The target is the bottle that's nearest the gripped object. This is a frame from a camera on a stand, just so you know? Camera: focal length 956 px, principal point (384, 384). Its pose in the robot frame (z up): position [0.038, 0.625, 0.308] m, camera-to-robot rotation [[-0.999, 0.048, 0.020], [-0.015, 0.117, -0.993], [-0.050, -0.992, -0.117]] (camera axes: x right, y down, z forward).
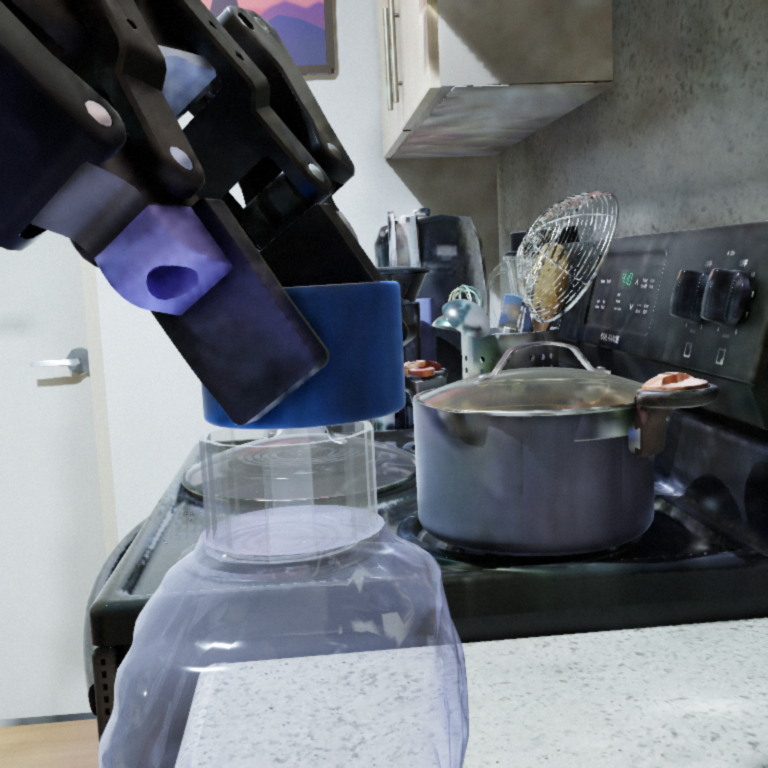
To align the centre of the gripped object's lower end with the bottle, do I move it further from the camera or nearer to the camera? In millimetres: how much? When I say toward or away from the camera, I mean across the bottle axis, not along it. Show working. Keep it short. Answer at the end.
Leading end at (305, 414), bottle at (286, 430)
Gap along the axis ≈ 2.9 mm
Pushed straight on, it lands at (306, 428)
Its miss has a component of 0.8 px further from the camera
Scale that way ≈ 0.76 px/mm
Offset = 0.8 / 0.76 = 1.1 mm
Answer: 1.1 mm nearer

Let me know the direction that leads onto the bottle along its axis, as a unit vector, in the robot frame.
[0.00, 0.00, -1.00]

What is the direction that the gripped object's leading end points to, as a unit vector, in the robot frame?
[0.00, 0.01, -1.00]

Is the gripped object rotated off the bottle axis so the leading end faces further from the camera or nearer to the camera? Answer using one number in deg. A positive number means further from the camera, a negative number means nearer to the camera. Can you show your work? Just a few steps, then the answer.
If it were straight, the gripped object would be seen about 82° from end-on
It's seen about 82° from end-on
Its top leans 82 - 82 = 0°
Answer: 0

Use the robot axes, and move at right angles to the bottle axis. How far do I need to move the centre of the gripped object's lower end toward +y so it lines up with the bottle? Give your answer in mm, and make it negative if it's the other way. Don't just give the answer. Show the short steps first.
Move to the right ≈ -4.1 mm, along [-0.99, -0.11, 0.00]
Move further from the camera ≈ -1.1 mm, along [0.11, -0.99, 0.00]
y: -4.1 × -0.11 + -1.1 × -0.99 = 1.5 mm
Answer: 1.5

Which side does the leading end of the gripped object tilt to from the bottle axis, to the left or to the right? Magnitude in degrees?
0°
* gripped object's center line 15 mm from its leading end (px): (301, 342)
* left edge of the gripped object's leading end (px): (203, 421)
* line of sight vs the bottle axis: 81°
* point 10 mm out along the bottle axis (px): (283, 382)
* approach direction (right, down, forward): [0.05, 0.99, 0.12]
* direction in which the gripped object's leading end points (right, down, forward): [0.05, 0.99, 0.11]
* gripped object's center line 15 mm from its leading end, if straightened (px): (301, 342)
